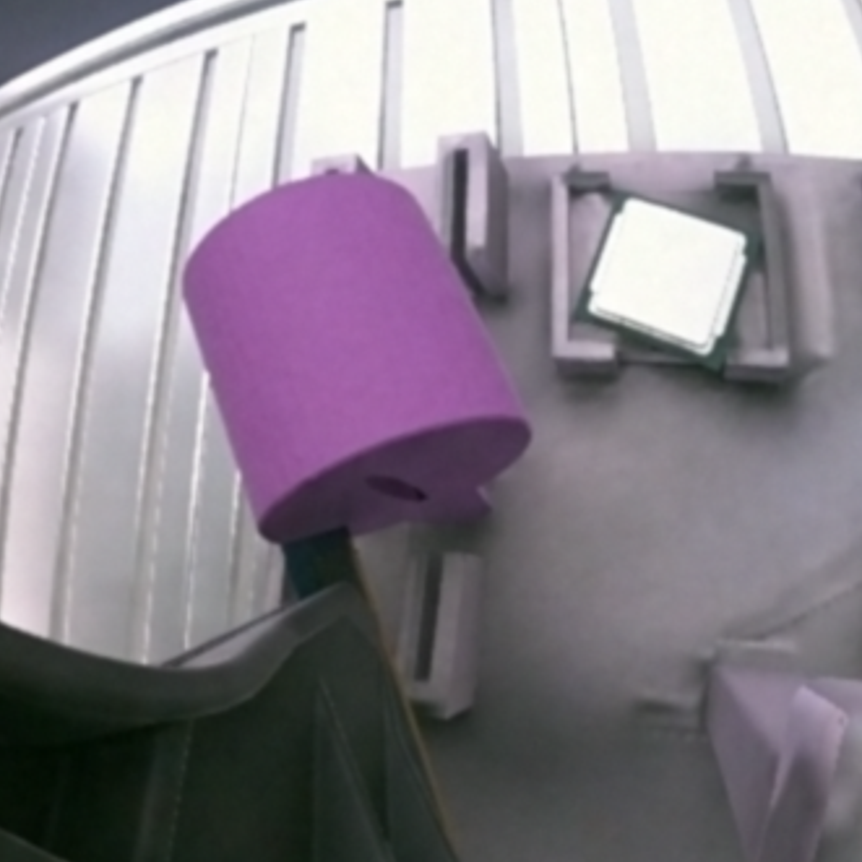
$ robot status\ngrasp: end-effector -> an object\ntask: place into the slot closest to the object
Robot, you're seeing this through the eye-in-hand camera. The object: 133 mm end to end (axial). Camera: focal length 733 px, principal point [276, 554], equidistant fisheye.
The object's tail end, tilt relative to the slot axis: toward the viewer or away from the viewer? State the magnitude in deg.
13° away
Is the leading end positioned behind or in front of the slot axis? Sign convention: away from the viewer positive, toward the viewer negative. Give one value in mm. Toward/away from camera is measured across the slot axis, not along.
-5.1
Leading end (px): [316, 533]
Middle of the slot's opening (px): [398, 489]
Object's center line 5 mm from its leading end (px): [325, 559]
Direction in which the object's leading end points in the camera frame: [-0.34, -0.94, 0.02]
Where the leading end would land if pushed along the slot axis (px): [309, 514]
